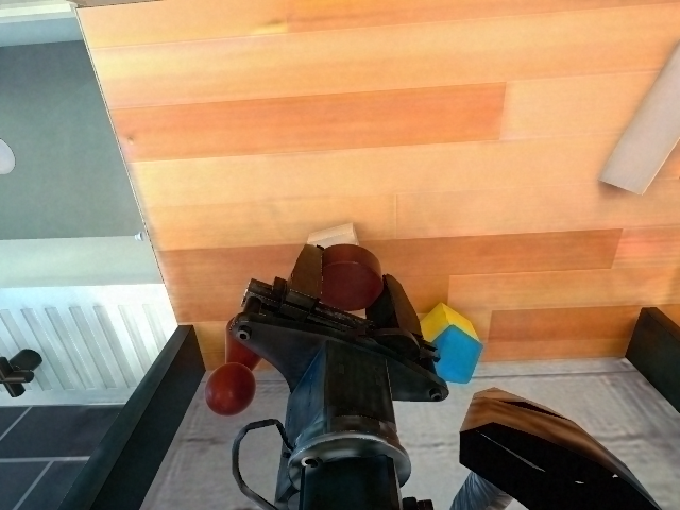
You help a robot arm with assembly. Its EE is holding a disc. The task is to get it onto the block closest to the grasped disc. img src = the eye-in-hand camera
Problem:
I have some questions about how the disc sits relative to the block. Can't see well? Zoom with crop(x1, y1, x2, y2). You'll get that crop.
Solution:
crop(290, 210, 420, 340)
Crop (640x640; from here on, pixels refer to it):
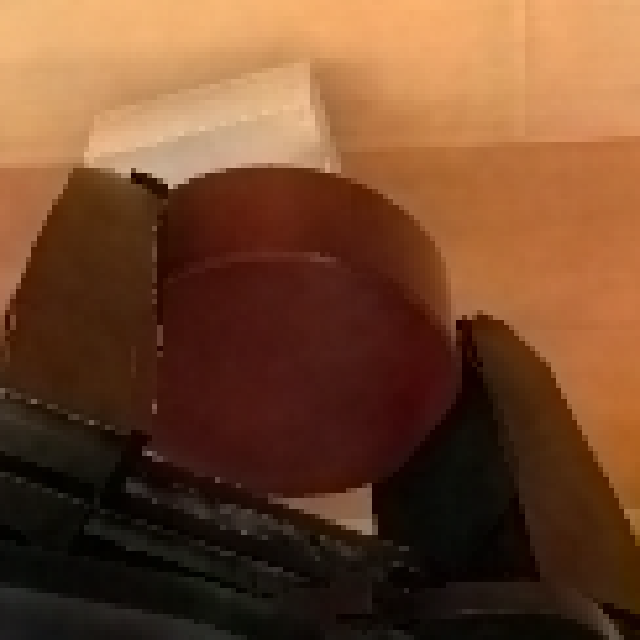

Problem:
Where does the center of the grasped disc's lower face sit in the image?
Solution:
(279, 290)

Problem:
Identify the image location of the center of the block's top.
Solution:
(228, 233)

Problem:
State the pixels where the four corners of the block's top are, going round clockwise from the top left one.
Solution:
(81, 159), (312, 101), (370, 304), (151, 356)

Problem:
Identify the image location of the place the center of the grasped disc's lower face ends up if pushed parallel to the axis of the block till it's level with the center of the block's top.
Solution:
(280, 220)

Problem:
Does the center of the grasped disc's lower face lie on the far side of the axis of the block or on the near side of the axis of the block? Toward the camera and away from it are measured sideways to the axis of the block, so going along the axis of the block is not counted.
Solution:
near side

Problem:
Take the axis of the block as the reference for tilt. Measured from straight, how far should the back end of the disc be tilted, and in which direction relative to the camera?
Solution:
15.8°, toward the camera

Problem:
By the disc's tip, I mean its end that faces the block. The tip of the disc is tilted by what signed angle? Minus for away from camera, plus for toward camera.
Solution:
+15.8°

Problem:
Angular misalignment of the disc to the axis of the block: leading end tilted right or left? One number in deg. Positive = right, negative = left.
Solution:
+1.9
